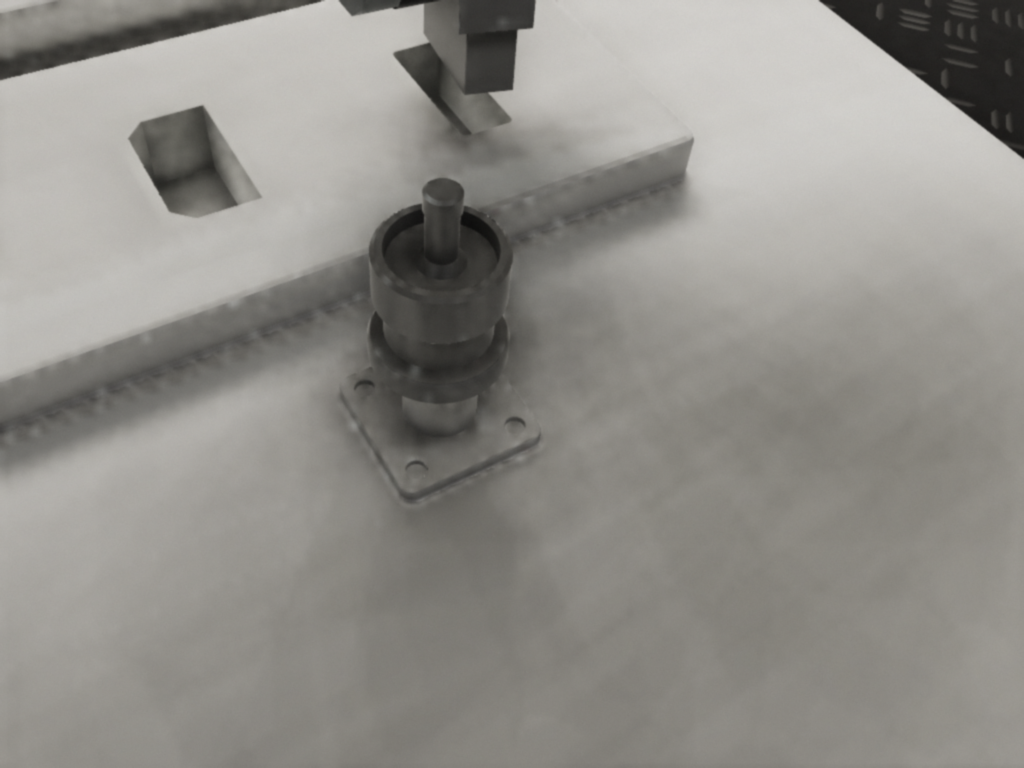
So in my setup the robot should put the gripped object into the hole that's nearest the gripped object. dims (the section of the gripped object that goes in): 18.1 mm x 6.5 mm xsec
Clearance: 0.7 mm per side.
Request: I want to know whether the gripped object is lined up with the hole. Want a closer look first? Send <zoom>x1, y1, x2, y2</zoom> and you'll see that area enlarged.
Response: <zoom>300, 0, 590, 290</zoom>
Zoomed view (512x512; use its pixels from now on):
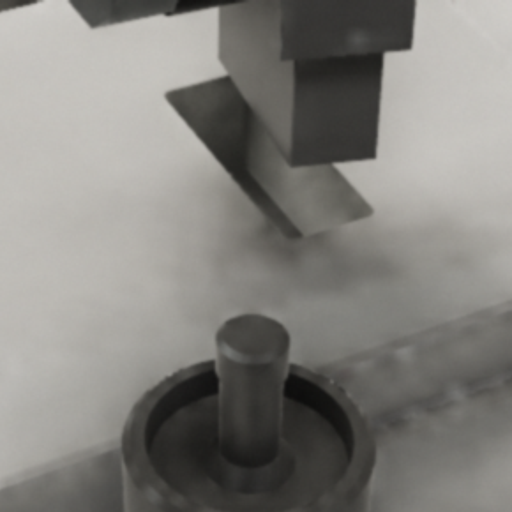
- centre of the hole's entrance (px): (266,151)
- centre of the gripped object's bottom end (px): (294,106)
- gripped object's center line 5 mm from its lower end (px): (296,41)
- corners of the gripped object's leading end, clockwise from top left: (217,58), (297,51), (376,158), (290,167)
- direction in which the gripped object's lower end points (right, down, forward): [-0.07, 0.73, 0.68]
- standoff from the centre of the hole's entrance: 6.9 mm
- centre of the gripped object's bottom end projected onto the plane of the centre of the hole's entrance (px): (290,183)
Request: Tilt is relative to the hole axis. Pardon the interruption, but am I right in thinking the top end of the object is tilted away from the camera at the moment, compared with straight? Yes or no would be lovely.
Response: Yes
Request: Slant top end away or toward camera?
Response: toward
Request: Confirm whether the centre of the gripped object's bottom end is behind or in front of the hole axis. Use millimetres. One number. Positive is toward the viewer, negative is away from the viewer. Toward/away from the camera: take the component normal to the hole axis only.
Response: 4.0
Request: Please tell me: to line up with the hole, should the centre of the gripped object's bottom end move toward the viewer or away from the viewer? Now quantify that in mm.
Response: 4.0 mm away
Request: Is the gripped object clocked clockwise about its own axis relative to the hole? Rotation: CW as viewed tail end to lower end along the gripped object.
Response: yes
